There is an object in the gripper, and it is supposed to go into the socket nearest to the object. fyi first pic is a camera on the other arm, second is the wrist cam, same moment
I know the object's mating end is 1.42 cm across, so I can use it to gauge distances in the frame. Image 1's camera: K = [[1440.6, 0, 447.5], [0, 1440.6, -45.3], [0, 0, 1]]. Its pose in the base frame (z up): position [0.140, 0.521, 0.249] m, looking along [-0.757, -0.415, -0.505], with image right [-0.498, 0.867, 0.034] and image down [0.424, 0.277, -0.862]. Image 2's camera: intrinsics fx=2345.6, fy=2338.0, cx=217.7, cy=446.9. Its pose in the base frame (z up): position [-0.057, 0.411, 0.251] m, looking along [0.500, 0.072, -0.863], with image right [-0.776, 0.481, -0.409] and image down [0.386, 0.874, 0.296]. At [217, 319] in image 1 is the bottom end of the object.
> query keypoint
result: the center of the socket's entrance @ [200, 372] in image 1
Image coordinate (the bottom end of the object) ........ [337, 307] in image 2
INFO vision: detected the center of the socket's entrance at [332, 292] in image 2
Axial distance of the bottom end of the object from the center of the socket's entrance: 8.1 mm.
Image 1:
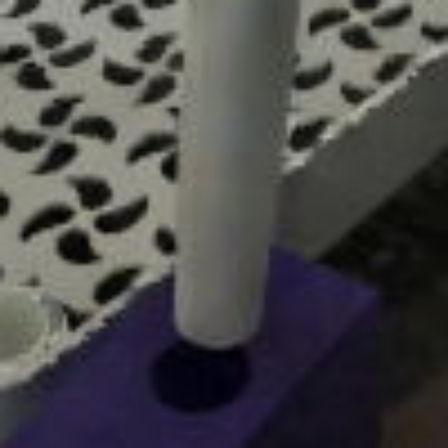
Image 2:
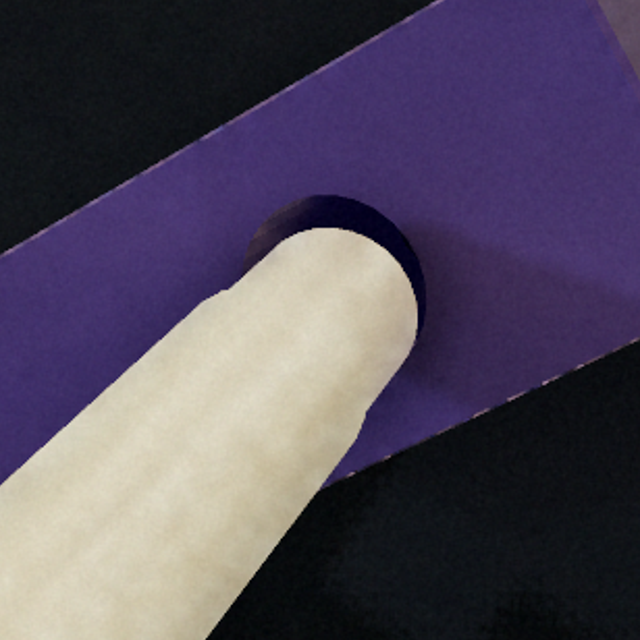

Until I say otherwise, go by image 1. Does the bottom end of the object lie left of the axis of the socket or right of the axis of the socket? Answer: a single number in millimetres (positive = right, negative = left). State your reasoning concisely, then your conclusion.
Leading end at [217, 319], socket at [200, 372]
Gap along the axis ≈ 8.1 mm
Pushed straight in, it lands at [220, 359]
Its miss has a component of 20.5 px right
Scale that way ≈ 6.8 px/mm
Offset = 20.5 / 6.8 = 3.0 mm
Answer: 3.0

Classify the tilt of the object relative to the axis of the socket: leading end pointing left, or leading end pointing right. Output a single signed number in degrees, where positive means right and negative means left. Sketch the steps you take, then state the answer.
Leading end at [217, 319]
30 mm back along its center line: [230, 161]
If it were straight, that would be at [207, 159]
The difference has a component of 23.1 px right
At about 7.39 px/mm, that's 23.1 / 7.39 = 3.1 mm
Its rear end leans asin(3.1 / 30) = 6° that way, so its leading end points left
Answer: -6

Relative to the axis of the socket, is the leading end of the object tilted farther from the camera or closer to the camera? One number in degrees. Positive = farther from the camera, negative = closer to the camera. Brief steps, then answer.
Leading end at [217, 319]
30 mm back along its center line: [230, 161]
If it were straight, that would be at [207, 159]
The difference has a component of 3.4 px closer to the camera
At about 4.55 px/mm, that's 3.4 / 4.55 = 0.7 mm
Its rear end leans asin(0.7 / 30) = 1° that way, so its leading end points farther from the camera
Answer: 1

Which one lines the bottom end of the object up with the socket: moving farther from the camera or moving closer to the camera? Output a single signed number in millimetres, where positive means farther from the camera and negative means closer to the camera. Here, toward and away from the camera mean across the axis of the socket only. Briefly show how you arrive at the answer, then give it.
Image 1: leading end at [217, 319], socket at [200, 372]
Image 2: leading end at [337, 307], socket at [332, 292]
Let g be the gap along the axis, d the offset away from image 1's camera, and s the offset to the right in image 1
s ≈ 3.0 mm
In image 1 it looks 7.2 mm out along the axis: 0.69 g + 0.72 d - 0.01 s = 7.2
In image 2 it looks 0.3 mm out along the axis: 0.44 g - 0.73 d - 0.53 s = 0.3
Solving: g = 8.1 mm, d = 2.3 mm
Answer: -2.3
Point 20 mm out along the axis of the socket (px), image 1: [193, 271]
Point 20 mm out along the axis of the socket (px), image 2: [228, 359]
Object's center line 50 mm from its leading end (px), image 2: [86, 581]
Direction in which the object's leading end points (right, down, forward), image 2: [0.32, -0.36, 0.88]
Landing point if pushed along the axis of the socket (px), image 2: [375, 281]
